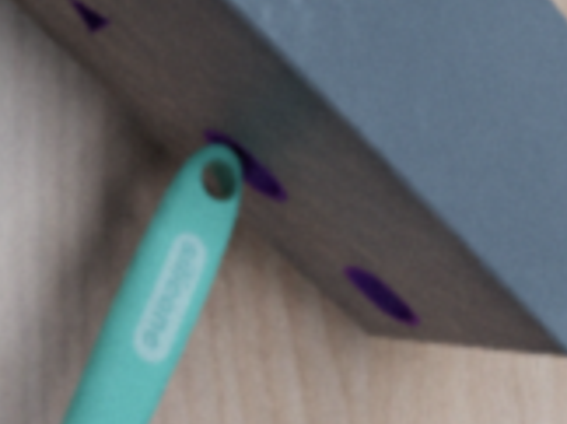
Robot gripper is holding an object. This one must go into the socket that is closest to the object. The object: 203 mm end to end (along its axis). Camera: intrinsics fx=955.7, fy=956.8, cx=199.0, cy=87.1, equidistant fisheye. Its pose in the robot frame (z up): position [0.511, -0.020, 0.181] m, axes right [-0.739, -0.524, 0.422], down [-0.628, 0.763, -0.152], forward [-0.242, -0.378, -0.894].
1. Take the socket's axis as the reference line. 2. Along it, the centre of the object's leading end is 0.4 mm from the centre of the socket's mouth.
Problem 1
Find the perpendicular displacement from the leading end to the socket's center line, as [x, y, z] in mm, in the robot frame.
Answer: [-5.1, 0.3, -0.2]
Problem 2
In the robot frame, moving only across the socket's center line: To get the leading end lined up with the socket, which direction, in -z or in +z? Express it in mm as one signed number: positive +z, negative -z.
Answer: 0
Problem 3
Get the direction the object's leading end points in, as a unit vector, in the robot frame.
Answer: [0.07, -0.97, -0.24]
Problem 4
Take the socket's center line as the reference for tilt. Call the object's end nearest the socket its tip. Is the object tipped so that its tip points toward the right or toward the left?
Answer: Its tip points toward the left.
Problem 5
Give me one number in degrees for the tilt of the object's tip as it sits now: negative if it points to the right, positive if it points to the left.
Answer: +11.7°
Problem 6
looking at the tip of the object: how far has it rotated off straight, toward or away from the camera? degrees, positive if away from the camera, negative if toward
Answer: +10.6°
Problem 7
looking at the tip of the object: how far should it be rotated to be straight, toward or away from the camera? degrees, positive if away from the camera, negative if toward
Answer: -10.6°
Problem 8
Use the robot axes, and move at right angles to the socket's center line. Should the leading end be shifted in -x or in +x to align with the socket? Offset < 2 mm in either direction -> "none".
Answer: -x
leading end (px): (225, 149)
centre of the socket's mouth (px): (245, 166)
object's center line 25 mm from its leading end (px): (176, 263)
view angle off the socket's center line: 68.9 degrees
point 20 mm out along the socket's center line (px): (183, 249)
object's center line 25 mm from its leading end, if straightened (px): (145, 255)
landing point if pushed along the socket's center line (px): (226, 148)
